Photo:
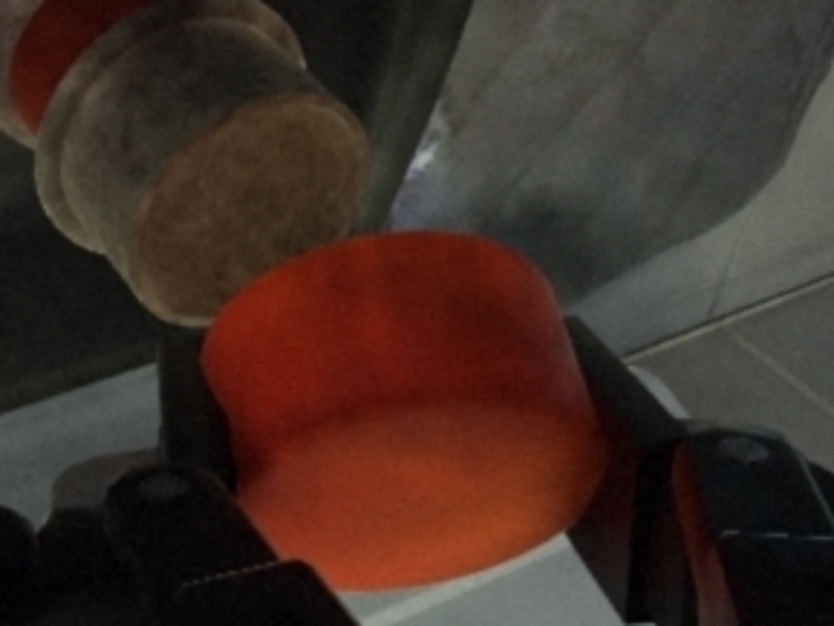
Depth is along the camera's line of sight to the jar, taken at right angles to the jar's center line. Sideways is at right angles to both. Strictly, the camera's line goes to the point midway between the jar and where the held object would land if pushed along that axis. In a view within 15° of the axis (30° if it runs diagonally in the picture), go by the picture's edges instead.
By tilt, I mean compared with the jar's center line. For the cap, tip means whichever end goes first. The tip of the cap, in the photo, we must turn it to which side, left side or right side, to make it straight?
left
